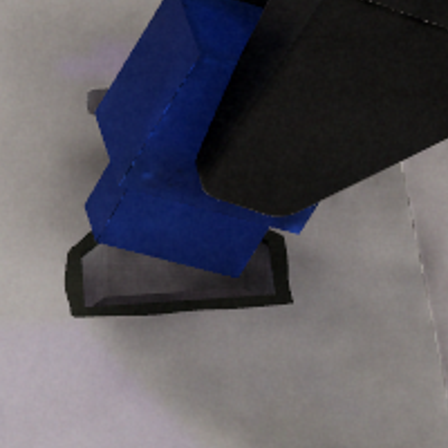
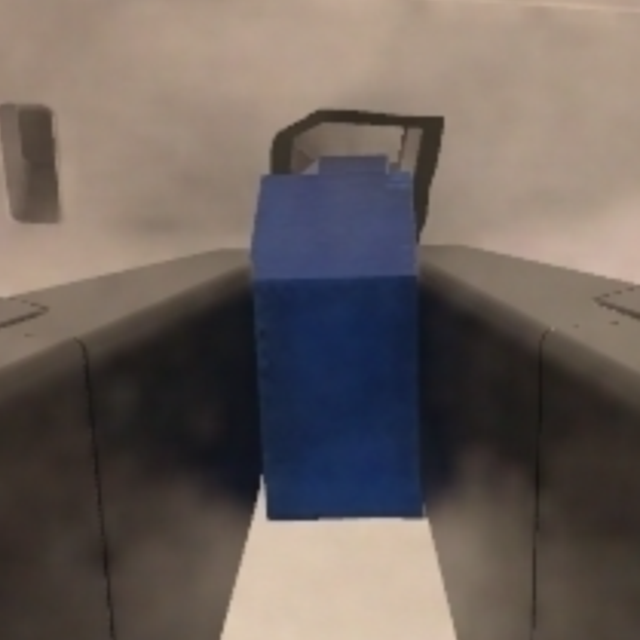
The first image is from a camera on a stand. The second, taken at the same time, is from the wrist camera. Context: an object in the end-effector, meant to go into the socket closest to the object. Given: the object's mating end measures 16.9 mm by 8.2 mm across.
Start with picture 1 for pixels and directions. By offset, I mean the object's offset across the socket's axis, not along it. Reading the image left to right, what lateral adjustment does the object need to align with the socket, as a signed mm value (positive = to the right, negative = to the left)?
+1.7 mm
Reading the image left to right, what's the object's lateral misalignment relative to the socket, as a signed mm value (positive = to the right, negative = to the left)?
-1.7 mm
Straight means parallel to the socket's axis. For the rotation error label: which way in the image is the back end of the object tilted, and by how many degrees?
Right, 28°
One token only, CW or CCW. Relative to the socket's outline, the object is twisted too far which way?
CCW
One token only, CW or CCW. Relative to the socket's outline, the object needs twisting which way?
CW
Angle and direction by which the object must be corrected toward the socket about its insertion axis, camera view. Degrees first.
8° clockwise
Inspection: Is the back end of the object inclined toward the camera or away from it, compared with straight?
The back end is inclined 6° away from the camera.
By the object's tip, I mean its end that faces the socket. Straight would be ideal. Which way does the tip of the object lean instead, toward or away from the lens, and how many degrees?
Toward the lens, 6°
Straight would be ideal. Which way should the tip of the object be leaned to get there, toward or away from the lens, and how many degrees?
Away from the lens, 6°
